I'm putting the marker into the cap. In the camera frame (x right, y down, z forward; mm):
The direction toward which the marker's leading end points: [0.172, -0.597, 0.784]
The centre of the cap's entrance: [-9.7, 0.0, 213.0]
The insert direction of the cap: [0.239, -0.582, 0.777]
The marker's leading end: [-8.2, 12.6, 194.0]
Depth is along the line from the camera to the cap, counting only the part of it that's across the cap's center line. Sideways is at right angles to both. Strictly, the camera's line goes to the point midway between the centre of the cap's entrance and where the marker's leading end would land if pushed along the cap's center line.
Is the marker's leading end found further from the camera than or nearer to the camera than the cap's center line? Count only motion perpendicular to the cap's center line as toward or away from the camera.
nearer
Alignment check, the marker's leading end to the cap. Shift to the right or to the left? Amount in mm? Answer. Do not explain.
left, 5.9 mm
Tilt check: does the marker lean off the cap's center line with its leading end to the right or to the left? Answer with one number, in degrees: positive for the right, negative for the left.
-4
